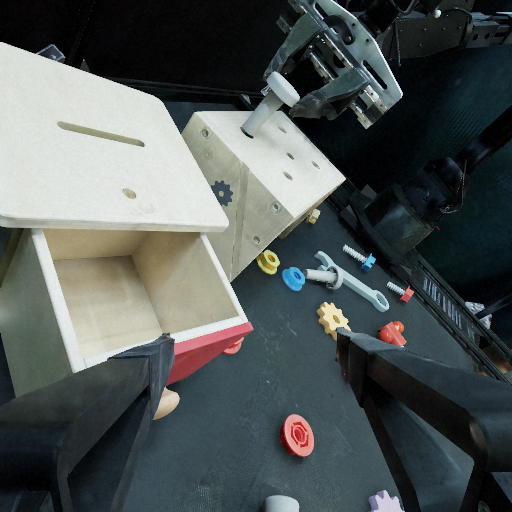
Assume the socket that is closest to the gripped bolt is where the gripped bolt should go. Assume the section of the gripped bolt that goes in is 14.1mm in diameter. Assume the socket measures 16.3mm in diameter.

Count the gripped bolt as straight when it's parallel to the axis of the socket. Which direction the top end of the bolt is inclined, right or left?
It is inclined to the right.
